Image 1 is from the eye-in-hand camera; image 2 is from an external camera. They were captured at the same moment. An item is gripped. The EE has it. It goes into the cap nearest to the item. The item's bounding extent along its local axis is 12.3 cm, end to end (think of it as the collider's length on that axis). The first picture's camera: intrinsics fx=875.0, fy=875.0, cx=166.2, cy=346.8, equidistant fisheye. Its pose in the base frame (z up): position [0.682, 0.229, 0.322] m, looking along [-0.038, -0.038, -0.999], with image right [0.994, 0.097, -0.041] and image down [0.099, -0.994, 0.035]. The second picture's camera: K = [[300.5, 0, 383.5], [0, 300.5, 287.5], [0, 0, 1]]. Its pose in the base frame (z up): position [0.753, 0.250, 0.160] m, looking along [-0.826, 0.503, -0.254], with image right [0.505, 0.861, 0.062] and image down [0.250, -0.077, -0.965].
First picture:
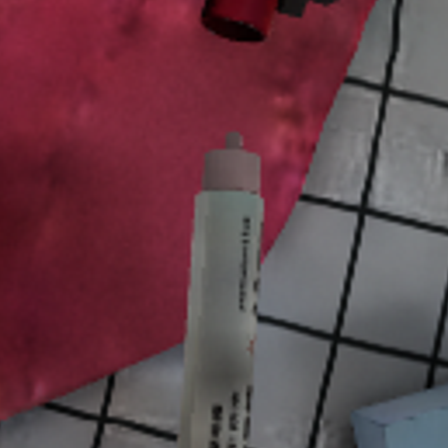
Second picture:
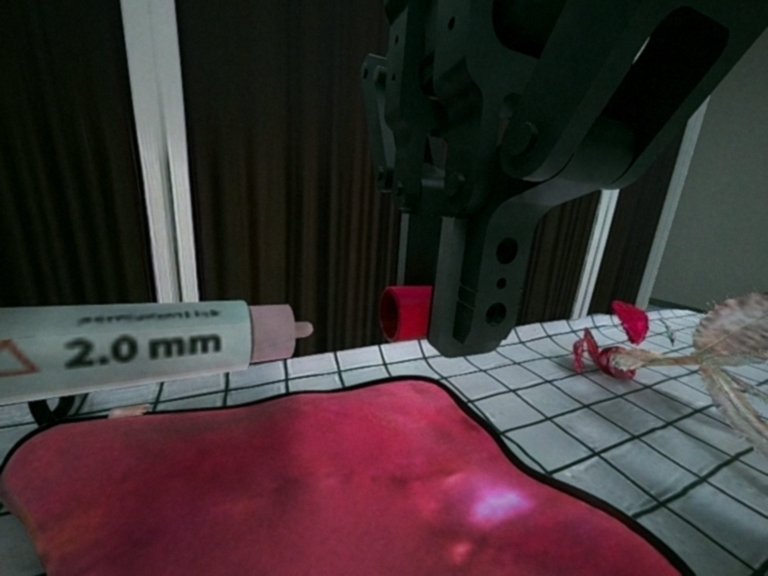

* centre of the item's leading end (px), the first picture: (234, 130)
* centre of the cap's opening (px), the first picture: (233, 30)
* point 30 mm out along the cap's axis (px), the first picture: (201, 154)
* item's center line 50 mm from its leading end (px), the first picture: (219, 355)
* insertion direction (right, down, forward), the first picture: [0.25, -0.97, -0.05]
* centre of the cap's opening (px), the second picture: (388, 314)
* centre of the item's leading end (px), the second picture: (312, 328)
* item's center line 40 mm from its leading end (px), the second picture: (93, 347)
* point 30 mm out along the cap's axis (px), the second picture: (281, 322)
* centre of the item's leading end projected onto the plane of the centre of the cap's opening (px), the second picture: (396, 321)
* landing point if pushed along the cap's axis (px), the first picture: (258, 36)
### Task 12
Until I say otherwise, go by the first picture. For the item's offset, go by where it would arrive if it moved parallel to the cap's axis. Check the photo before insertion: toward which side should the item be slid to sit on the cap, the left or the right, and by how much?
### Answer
The left, 5.7 mm
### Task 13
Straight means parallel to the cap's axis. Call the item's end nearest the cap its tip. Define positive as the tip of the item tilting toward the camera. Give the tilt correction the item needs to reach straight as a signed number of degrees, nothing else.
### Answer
4.9
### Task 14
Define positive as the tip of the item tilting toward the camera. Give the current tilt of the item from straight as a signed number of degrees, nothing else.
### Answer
-4.9
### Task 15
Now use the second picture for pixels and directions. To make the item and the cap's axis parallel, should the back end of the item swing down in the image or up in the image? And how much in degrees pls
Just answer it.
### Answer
down, 0.1°
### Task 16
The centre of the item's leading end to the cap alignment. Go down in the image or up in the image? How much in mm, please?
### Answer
up, 2.0 mm
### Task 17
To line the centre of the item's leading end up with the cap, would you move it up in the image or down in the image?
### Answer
up
